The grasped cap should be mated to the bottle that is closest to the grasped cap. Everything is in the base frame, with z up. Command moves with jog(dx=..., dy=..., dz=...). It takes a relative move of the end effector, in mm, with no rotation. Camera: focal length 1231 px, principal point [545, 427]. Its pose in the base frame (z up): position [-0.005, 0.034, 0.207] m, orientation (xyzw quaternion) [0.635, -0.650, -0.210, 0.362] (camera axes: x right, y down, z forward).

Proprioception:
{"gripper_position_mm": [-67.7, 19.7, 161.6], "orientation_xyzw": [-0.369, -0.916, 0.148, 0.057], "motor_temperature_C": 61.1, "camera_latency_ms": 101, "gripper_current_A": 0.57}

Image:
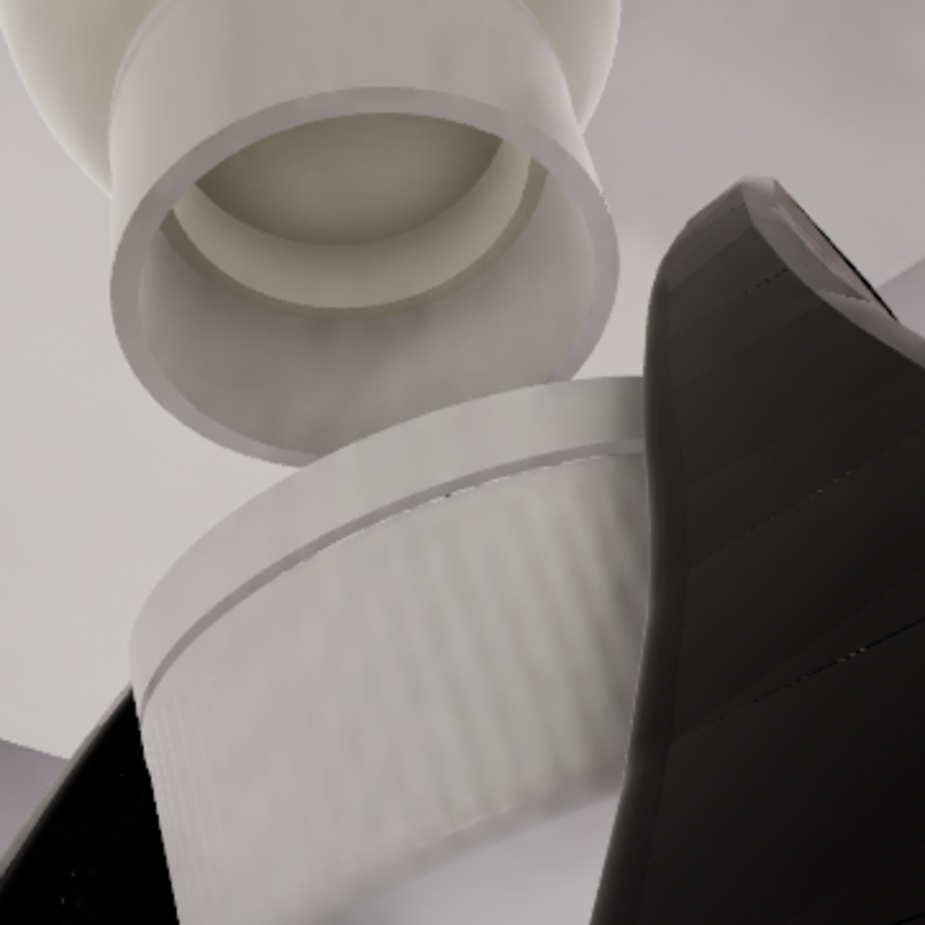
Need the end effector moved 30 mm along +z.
jog(dx=0.0, dy=0.0, dz=30.0)
